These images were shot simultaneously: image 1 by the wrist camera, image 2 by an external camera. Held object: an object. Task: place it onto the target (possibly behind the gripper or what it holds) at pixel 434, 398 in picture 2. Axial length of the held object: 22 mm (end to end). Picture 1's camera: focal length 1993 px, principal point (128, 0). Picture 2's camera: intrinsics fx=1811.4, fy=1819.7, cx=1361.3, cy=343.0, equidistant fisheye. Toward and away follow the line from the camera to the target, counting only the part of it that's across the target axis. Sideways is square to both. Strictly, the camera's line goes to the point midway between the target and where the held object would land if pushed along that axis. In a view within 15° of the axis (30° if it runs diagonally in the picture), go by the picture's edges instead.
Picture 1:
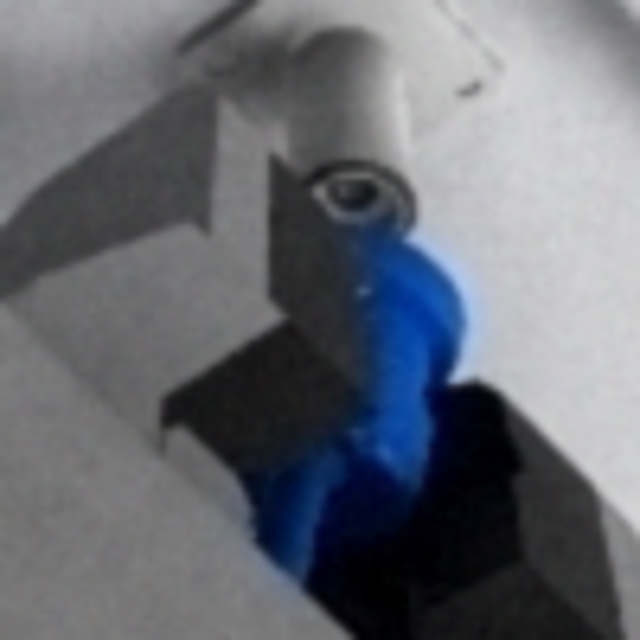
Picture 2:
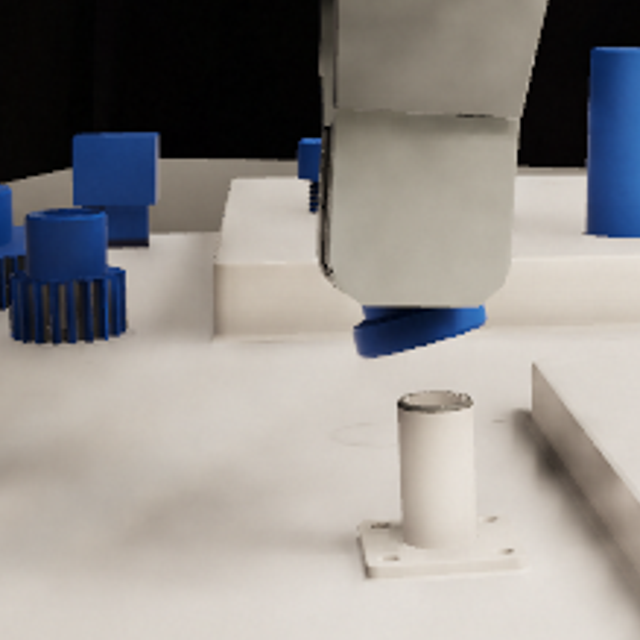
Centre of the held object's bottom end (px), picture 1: (353, 299)
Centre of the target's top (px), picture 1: (353, 214)
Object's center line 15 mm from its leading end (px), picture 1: (298, 485)
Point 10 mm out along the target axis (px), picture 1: (361, 323)
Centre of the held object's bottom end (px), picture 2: (423, 341)
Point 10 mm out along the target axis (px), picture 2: (433, 304)
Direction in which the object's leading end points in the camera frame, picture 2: [0.19, 0.96, 0.20]
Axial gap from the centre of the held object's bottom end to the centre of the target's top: 6.3 mm
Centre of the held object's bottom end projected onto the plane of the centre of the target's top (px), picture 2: (424, 401)
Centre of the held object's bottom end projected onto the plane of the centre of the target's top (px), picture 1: (348, 232)
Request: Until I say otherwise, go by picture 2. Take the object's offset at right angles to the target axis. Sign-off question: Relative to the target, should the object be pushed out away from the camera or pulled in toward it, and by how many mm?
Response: Out away from the camera, 1.1 mm
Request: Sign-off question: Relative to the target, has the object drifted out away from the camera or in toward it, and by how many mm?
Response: In toward the camera, 1.1 mm
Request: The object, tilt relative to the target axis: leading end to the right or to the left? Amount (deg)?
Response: 14° right
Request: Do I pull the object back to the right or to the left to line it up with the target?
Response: right
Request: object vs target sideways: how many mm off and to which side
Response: 1.1 mm, left
